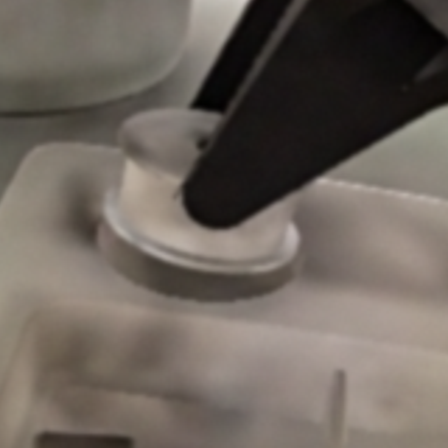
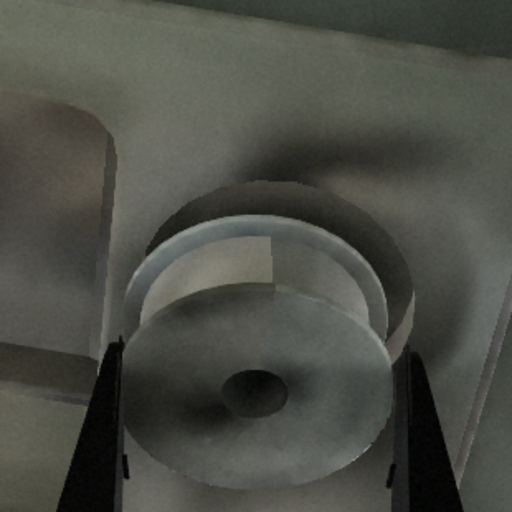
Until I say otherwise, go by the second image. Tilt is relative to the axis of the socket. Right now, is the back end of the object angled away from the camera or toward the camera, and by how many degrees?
Away from the camera, 6 degrees
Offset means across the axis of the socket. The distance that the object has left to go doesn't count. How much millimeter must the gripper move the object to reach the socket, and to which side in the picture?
1.6 mm to the right
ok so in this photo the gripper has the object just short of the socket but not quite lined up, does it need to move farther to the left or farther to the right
farther to the right
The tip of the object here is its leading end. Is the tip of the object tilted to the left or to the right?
The tip is tilted to the left.
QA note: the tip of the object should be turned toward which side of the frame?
Right
